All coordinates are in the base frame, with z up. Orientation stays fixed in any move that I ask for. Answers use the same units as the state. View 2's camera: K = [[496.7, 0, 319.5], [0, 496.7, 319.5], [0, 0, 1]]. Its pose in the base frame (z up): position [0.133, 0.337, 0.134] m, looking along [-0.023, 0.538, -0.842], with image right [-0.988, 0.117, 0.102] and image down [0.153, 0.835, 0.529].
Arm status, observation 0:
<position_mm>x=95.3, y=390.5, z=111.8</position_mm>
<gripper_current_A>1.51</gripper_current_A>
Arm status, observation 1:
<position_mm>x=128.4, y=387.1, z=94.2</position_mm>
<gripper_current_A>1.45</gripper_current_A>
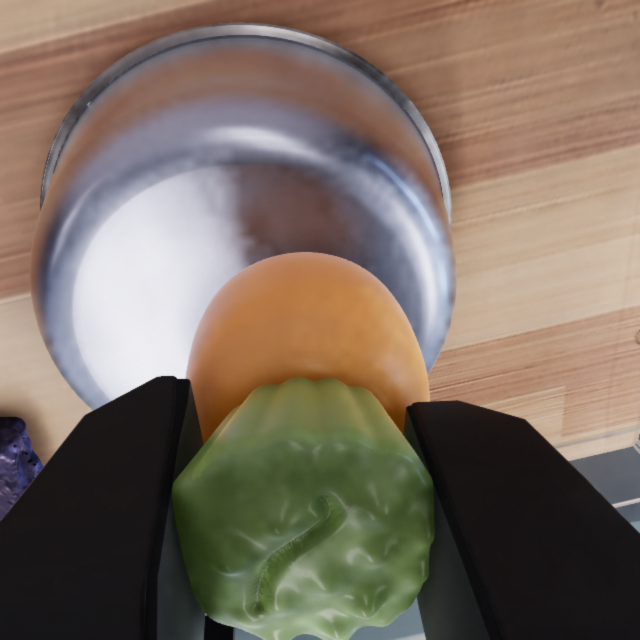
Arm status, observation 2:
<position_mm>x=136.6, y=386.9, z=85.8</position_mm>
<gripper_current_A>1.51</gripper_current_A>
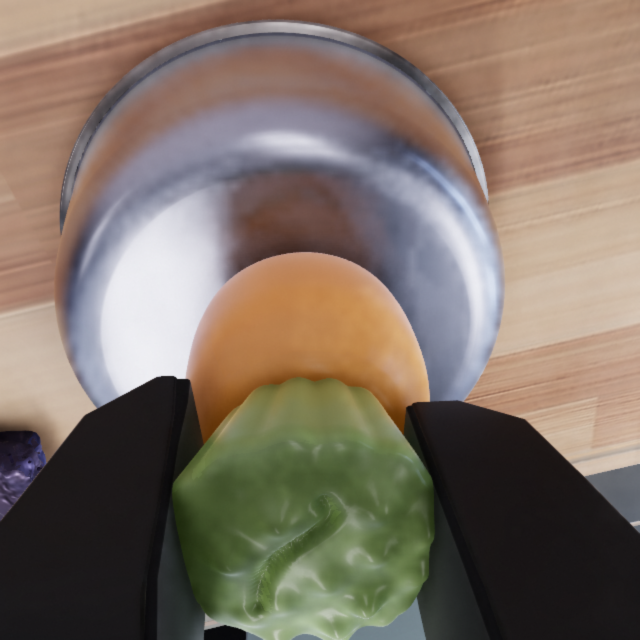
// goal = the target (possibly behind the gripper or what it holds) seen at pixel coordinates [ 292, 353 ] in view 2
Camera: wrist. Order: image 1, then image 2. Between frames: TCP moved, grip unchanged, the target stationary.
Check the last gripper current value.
1.51 A
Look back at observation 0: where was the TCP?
x=95.3, y=390.5, z=111.8
